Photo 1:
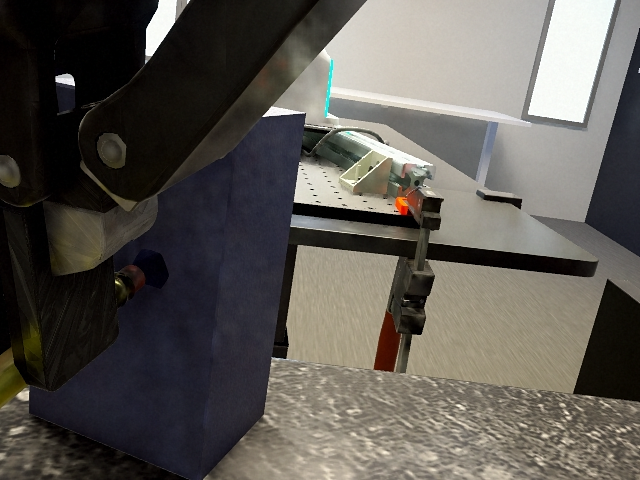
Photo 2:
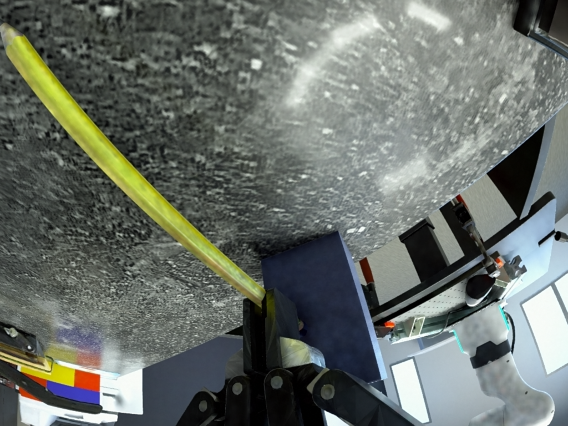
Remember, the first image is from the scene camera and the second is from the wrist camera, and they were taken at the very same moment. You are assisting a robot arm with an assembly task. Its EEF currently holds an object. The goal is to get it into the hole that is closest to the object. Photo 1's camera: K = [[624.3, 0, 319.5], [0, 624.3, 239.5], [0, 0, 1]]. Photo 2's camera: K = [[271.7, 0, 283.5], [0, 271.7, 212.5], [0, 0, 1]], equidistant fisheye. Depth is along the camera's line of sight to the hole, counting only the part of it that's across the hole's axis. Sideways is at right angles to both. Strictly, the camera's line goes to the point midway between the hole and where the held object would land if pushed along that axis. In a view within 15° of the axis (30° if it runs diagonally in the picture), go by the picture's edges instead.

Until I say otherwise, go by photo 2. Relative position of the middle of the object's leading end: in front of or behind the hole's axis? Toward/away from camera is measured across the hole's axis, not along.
in front
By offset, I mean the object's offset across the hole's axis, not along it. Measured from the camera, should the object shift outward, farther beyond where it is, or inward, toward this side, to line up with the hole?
Outward
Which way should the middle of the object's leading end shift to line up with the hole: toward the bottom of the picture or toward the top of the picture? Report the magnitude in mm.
down, 1 mm
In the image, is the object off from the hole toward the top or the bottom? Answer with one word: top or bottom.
top
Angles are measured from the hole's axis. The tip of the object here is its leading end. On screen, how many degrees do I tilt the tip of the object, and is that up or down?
6°, up
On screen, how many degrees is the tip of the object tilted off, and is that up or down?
6°, down
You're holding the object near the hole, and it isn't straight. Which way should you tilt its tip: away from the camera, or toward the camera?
away
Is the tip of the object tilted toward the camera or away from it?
toward
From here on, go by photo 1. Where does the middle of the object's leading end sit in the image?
[135, 275]
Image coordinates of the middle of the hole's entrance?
[150, 270]
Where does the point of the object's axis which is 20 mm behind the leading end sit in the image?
[80, 318]
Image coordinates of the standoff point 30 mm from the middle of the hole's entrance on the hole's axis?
[58, 309]
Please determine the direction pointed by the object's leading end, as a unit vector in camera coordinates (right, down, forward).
[0.33, -0.40, 0.86]
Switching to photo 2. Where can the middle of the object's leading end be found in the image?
[299, 326]
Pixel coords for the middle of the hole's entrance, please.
[299, 328]
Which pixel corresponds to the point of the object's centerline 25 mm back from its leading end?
[276, 308]
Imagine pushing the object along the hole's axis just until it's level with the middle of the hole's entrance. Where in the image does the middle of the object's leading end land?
[301, 327]
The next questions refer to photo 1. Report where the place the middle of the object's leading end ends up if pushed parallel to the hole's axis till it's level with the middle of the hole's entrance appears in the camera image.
[145, 271]
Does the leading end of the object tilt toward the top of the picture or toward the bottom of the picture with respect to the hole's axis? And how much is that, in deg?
up, 11 degrees
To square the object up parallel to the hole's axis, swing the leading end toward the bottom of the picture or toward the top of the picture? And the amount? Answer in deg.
down, 11 degrees
